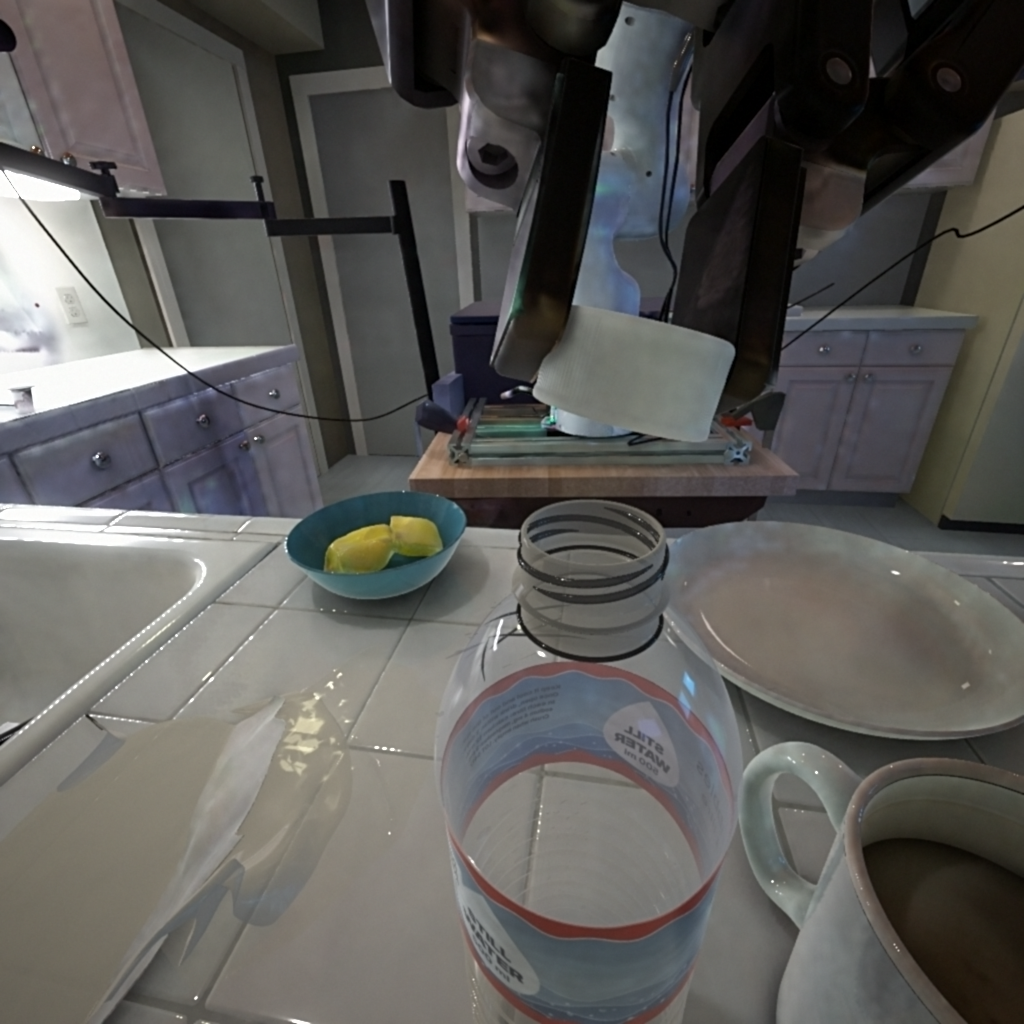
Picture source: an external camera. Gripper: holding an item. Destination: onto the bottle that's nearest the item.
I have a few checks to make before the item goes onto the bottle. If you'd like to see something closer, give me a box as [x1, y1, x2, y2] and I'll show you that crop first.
[460, 230, 820, 590]
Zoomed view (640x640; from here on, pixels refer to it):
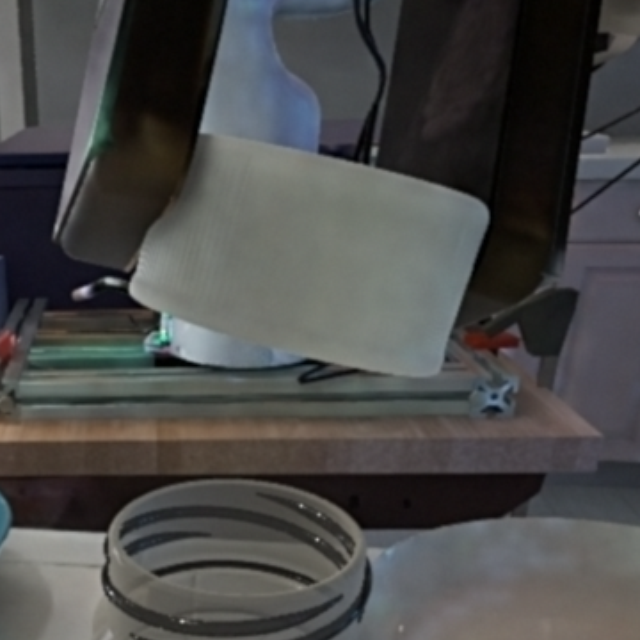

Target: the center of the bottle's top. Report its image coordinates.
x=235, y=530

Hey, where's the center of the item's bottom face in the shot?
x=280, y=330

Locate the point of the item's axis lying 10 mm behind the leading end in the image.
x=317, y=205

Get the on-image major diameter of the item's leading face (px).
319 px

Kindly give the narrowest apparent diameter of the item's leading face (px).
36 px

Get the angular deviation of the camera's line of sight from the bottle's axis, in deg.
62 degrees

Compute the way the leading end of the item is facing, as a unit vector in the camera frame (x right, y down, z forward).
[-0.22, 0.91, 0.34]

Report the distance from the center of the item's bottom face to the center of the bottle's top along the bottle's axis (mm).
19.6 mm

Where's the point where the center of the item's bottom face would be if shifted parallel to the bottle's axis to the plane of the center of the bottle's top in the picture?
x=266, y=538

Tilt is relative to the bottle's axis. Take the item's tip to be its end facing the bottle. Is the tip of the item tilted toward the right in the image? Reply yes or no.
no

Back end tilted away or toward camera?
away

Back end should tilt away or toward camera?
toward

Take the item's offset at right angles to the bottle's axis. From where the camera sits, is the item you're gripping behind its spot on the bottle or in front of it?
In front
